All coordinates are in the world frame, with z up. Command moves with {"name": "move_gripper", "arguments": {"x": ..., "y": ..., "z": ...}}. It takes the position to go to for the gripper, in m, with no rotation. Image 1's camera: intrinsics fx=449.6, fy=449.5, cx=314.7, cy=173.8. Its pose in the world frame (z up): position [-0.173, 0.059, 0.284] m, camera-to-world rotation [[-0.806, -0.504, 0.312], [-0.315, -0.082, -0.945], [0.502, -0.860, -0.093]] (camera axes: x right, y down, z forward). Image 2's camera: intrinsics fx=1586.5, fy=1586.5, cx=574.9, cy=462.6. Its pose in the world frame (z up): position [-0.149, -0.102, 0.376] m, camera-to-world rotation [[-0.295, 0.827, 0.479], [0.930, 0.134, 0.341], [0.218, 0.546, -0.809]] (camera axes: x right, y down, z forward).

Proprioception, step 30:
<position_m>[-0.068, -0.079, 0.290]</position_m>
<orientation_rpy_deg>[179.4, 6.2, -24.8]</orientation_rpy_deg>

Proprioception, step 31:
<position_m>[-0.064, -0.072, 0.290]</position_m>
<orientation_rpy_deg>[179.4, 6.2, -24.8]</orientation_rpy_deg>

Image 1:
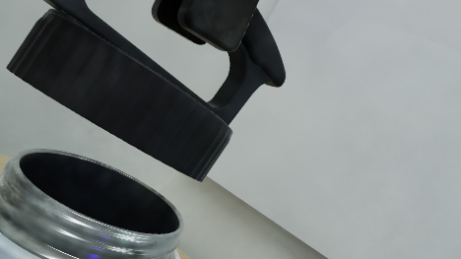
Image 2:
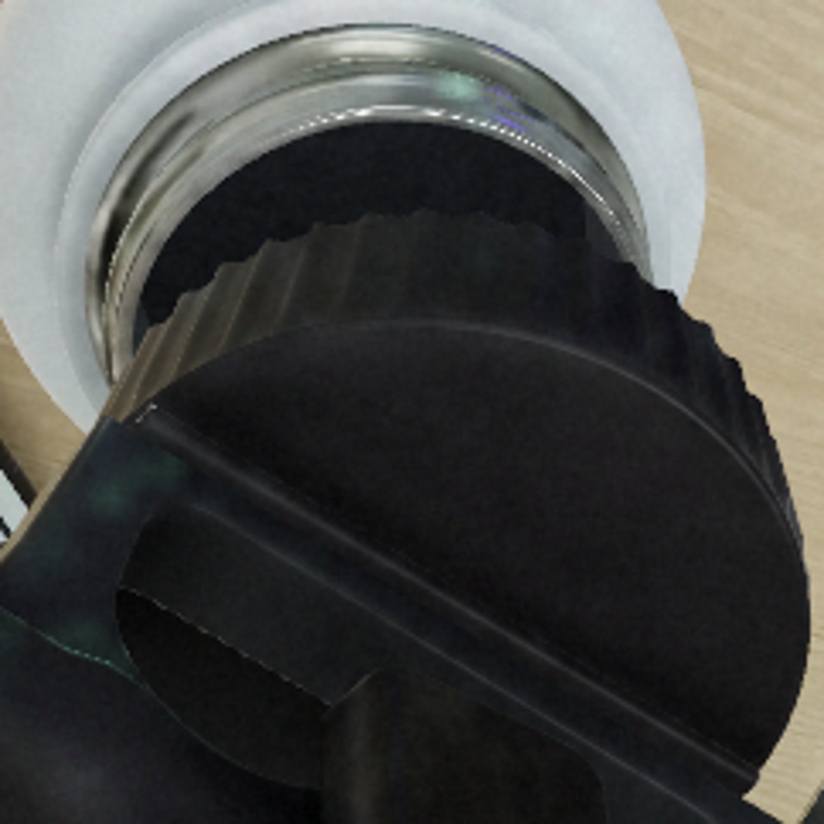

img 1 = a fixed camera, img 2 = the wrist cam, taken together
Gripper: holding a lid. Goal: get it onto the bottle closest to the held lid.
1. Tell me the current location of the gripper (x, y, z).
[-0.064, -0.072, 0.290]
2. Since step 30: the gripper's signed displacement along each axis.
[0.004, 0.007, 0.000]
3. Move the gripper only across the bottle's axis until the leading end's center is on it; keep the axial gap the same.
{"name": "move_gripper", "arguments": {"x": -0.071, "y": -0.076, "z": 0.290}}
